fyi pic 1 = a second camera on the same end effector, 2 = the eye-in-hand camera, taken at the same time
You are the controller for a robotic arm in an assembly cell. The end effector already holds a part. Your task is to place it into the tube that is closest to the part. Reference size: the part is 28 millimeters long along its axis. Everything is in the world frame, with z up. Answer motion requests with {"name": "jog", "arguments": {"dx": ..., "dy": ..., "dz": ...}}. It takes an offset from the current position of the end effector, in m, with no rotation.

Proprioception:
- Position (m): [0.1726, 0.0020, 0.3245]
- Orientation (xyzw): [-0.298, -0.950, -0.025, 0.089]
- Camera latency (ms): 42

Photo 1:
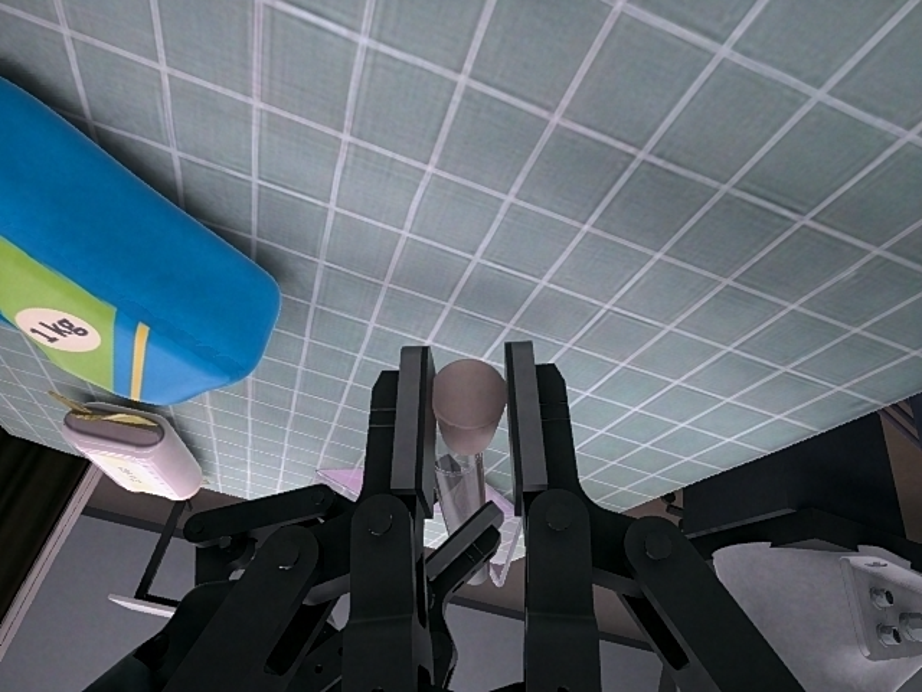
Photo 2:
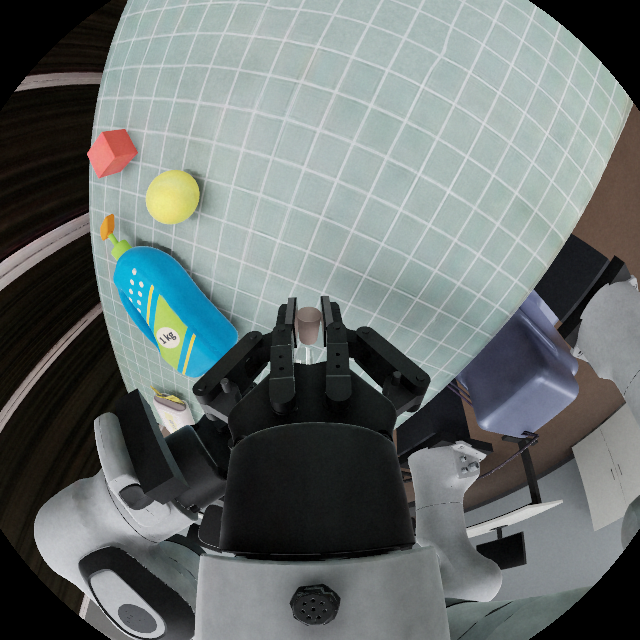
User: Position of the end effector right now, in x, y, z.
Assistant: [0.1726, 0.0020, 0.3245]
